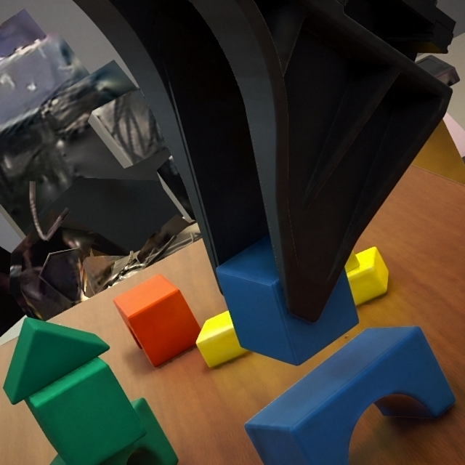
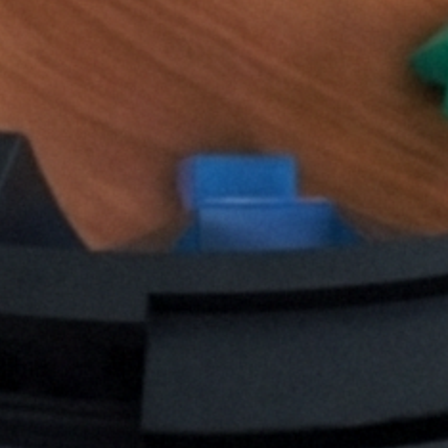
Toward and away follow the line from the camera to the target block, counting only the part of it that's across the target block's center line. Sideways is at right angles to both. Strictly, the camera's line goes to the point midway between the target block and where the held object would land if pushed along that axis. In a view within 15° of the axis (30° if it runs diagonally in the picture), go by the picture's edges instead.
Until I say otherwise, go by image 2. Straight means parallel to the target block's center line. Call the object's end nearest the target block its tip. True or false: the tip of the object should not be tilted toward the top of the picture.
True

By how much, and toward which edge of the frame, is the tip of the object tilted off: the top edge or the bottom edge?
7° toward the top edge

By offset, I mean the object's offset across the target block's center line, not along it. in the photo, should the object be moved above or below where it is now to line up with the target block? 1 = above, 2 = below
2

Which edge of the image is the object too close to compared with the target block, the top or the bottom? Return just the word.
top

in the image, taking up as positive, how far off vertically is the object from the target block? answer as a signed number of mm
+4 mm

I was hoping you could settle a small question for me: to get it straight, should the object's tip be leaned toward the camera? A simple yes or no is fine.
Yes

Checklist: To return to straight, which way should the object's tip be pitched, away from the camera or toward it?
The tip should be pitched 14° toward the camera.
